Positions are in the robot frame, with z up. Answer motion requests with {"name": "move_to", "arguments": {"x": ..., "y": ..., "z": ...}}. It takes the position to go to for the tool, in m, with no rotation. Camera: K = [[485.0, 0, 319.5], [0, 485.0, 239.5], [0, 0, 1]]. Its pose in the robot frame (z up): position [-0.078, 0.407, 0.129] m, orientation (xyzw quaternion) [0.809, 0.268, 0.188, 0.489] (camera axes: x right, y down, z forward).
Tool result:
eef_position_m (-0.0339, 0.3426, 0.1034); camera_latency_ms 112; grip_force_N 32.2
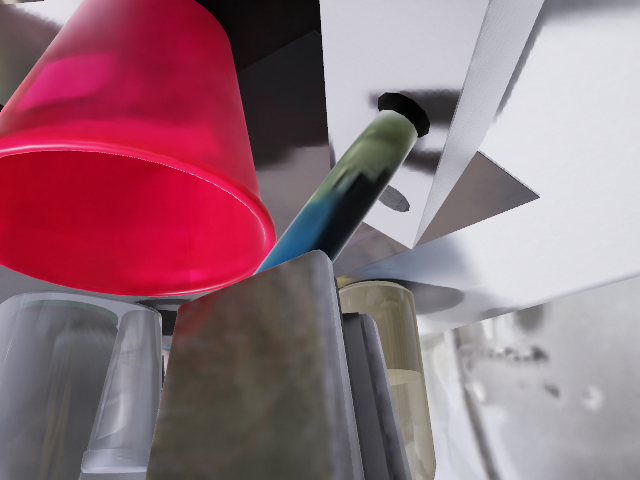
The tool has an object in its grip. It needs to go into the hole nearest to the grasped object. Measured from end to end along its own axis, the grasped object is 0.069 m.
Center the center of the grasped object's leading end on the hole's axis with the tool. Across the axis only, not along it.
{"name": "move_to", "arguments": {"x": -0.0319, "y": 0.3380, "z": 0.1020}}
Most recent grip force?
32.2 N
